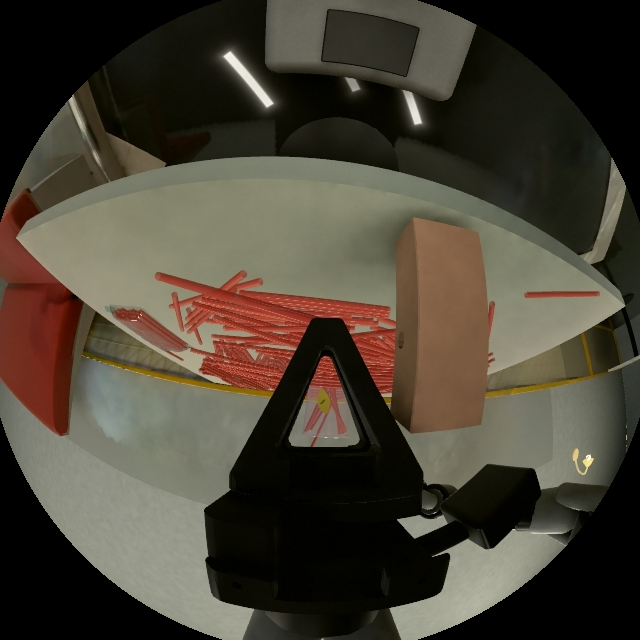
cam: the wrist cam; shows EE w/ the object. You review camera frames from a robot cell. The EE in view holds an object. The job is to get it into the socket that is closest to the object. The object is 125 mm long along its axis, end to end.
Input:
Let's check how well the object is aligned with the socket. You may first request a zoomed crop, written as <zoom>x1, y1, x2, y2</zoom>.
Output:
<zoom>280, 240, 450, 410</zoom>
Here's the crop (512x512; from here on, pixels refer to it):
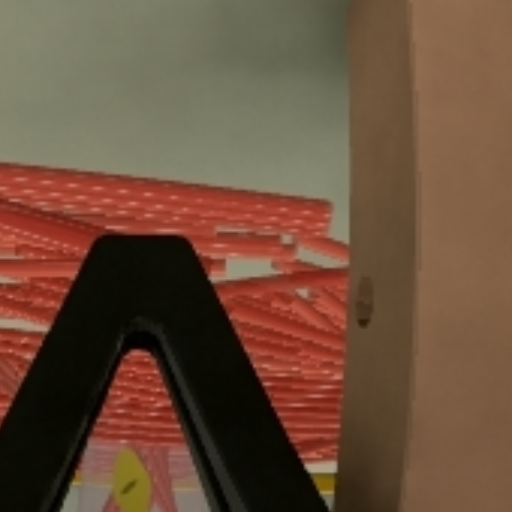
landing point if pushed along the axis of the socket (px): (362, 283)
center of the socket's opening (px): (364, 301)
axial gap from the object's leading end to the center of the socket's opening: 25.5 mm

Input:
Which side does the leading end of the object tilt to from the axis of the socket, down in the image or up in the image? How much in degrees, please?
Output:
12.5 deg down

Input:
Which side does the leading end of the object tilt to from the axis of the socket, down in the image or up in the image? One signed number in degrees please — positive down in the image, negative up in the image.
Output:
12.5
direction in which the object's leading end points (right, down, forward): [0.96, 0.27, -0.11]
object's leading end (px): (209, 275)
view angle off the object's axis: 88.5 deg
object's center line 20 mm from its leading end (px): (88, 240)
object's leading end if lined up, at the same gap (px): (209, 293)
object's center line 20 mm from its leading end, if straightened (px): (82, 267)

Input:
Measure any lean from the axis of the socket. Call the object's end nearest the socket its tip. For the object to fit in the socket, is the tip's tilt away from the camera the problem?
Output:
No
